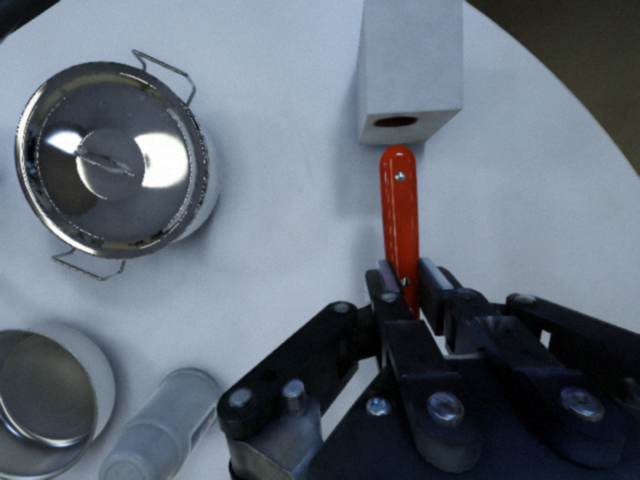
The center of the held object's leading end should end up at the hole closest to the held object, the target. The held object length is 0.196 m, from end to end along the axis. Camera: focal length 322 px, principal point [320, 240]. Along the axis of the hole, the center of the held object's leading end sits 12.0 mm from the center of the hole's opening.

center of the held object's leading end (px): [396, 145]
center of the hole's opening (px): [395, 122]
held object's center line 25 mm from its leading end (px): [398, 195]
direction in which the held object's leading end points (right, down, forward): [-0.05, -1.00, -0.01]
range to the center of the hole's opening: 17.6 cm
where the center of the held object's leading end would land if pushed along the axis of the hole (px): [395, 120]
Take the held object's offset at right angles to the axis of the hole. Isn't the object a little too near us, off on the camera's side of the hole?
Yes
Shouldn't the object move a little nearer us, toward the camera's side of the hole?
No
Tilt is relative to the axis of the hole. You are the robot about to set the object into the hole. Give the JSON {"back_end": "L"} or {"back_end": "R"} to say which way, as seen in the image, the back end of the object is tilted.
{"back_end": "R"}
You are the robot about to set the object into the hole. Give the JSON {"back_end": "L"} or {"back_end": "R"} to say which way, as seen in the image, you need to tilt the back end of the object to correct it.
{"back_end": "L"}
